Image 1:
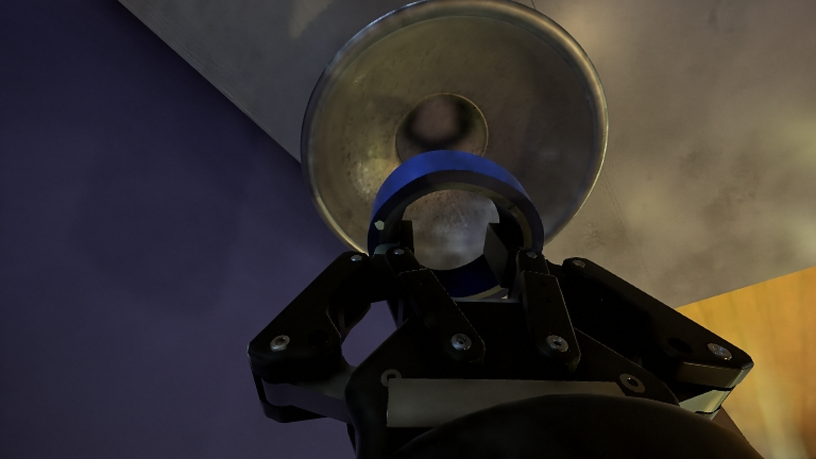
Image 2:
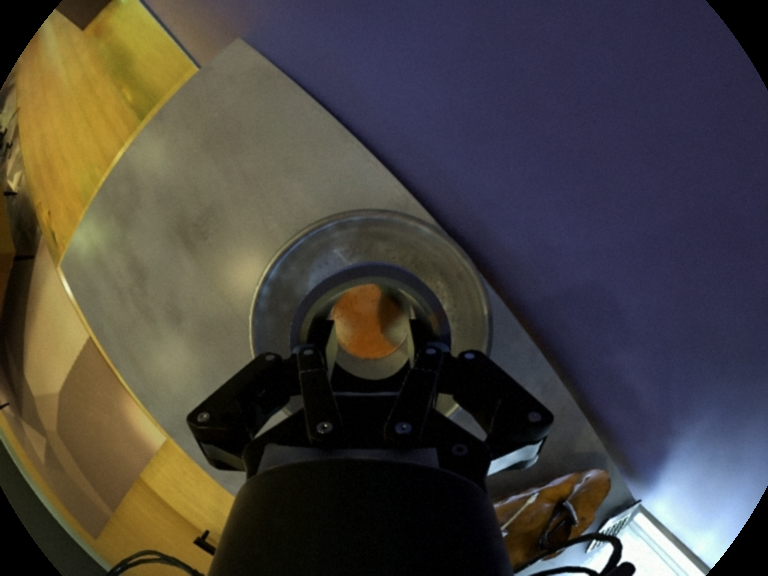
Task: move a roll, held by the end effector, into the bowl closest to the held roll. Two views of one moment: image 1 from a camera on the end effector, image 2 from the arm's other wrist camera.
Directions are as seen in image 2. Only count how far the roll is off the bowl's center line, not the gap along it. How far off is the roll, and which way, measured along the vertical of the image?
10 mm toward the top

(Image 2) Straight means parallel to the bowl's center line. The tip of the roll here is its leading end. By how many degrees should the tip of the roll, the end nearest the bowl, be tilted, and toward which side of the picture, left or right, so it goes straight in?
2° to the right

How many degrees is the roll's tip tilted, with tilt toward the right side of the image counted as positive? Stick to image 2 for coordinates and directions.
-2°

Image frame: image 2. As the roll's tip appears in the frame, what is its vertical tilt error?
Tip tilted up

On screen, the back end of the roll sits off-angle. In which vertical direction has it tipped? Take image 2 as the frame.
Down
